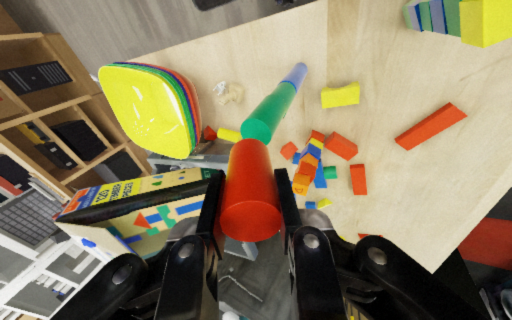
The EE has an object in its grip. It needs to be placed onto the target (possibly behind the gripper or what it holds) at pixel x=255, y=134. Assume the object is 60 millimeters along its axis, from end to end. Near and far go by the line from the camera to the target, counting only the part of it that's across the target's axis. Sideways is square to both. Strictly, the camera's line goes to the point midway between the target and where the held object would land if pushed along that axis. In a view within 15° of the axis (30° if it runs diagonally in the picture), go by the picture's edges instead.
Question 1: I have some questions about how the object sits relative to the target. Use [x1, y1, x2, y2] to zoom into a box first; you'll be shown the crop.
[180, 80, 330, 230]
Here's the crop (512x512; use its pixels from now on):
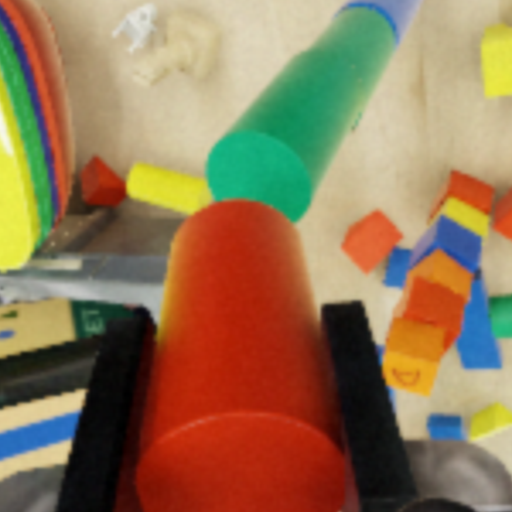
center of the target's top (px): (256, 185)
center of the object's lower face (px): (237, 258)
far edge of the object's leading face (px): (211, 308)
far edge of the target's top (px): (233, 221)
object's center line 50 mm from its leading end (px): (242, 436)
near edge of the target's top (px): (282, 143)
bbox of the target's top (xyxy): [204, 132, 311, 232]
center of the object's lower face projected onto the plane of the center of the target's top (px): (281, 189)
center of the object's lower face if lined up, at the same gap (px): (210, 252)
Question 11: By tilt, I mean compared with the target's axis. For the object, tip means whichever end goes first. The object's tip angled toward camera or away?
away
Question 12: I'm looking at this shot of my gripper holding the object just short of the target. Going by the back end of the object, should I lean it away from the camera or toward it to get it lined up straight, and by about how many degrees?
Away from the camera, 18°
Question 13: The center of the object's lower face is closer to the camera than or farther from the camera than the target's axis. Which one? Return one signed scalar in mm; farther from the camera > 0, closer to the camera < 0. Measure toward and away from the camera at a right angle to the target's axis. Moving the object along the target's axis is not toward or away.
-3.2
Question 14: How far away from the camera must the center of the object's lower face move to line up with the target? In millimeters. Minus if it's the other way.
3.2
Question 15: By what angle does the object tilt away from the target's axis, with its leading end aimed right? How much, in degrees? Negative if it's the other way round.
-16
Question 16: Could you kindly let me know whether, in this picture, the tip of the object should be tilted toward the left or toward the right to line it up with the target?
The tip should be tilted toward the right.
